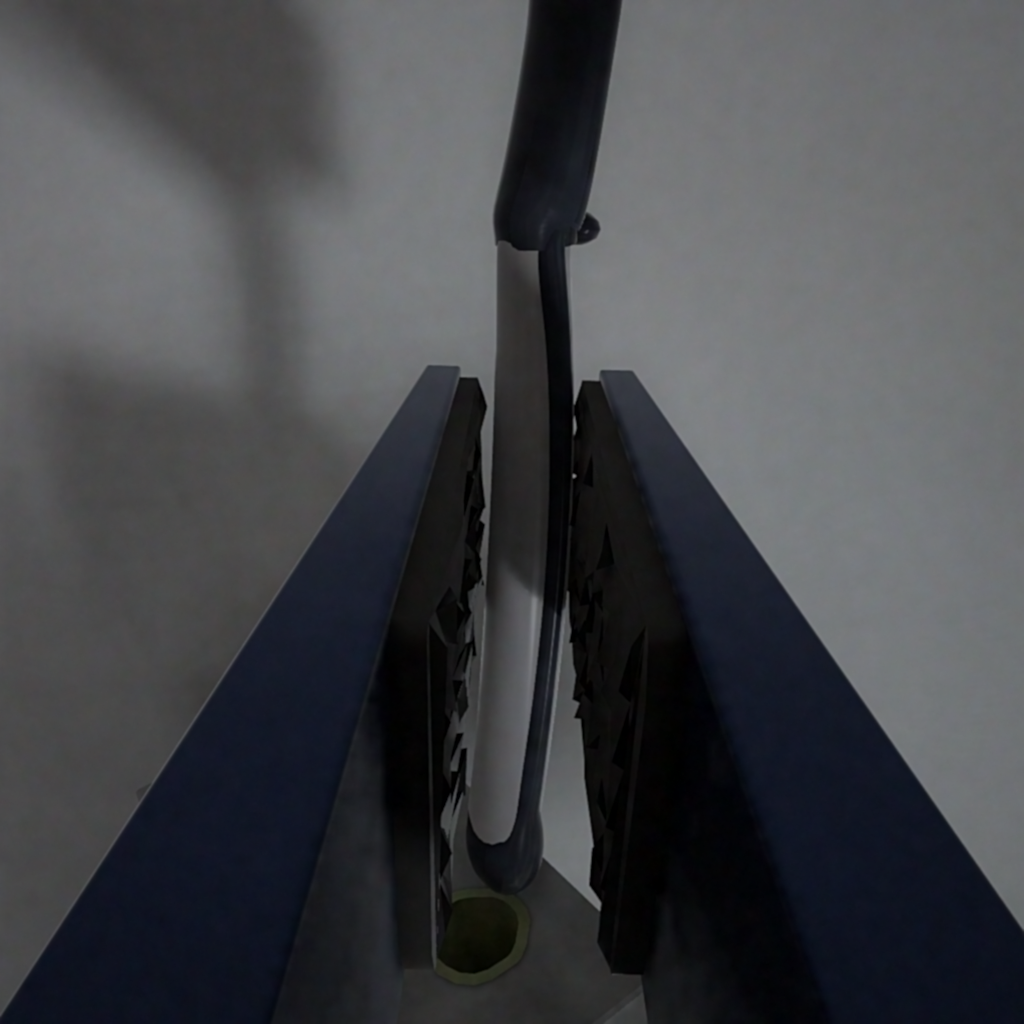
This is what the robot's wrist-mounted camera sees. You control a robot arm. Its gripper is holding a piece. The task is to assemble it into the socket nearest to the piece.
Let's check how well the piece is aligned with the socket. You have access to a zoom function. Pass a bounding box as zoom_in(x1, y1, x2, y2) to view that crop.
zoom_in(220, 560, 670, 1010)
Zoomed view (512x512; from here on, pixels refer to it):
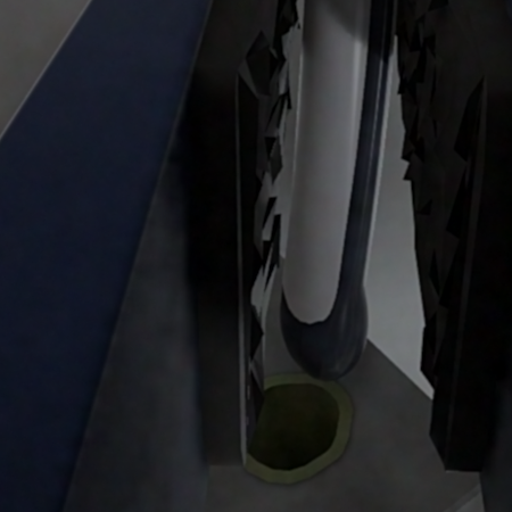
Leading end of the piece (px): (321, 354)
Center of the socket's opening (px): (288, 423)
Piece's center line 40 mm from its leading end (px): (338, 62)
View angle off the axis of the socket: 44 deg
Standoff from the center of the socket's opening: 7.2 mm
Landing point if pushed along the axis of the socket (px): (331, 400)

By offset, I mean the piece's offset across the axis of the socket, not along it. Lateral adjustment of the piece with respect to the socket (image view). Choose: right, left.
Left

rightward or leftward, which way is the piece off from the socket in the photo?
rightward

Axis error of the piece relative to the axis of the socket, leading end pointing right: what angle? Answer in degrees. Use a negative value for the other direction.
-11

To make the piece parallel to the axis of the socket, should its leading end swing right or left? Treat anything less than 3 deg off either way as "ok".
Right

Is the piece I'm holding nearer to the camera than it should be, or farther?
It's farther than it should be.

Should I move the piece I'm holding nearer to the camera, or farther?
I should move it nearer.

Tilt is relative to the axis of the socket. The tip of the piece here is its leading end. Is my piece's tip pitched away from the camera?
Yes.

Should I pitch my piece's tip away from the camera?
No.
